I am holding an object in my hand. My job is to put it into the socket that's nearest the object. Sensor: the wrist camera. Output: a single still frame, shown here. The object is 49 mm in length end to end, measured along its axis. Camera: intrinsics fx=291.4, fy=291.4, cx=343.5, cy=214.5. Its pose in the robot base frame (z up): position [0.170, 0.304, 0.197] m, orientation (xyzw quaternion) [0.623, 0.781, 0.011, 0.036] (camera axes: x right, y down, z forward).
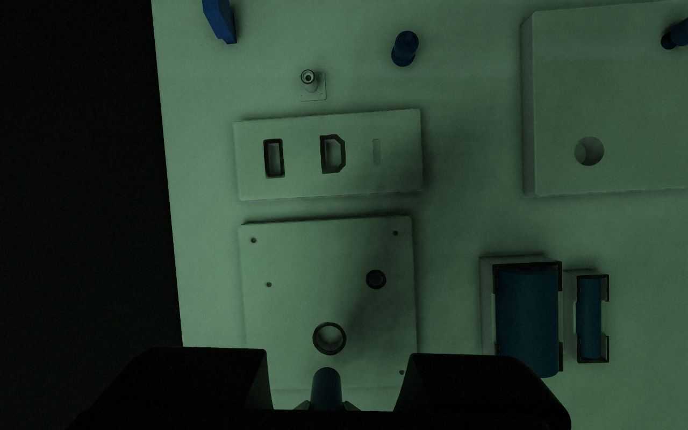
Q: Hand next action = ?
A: Swing the object's tail end 4 degrees left and 8 degrees away from the camera, pivoting on its leading end. Move the object 3 mm left and 13 mm toward the camera. Then guide it straight in.

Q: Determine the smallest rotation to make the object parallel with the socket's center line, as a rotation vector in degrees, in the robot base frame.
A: [3, 8, 0]

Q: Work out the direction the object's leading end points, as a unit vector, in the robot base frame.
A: [0.15, -0.06, -0.99]

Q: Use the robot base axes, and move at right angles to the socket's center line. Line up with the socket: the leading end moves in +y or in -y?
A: -y

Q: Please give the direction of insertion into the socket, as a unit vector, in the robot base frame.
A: [0.00, 0.00, -1.00]
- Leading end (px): (326, 381)
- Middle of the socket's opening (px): (329, 338)
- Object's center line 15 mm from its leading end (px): (326, 395)
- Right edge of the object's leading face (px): (340, 383)
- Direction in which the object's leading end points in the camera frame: [-0.05, 0.07, 1.00]
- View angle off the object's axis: 26 degrees
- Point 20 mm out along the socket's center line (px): (326, 355)
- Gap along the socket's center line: 24 mm
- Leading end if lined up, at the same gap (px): (325, 359)
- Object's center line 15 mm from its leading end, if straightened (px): (323, 399)
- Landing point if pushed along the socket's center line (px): (330, 358)
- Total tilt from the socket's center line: 9 degrees
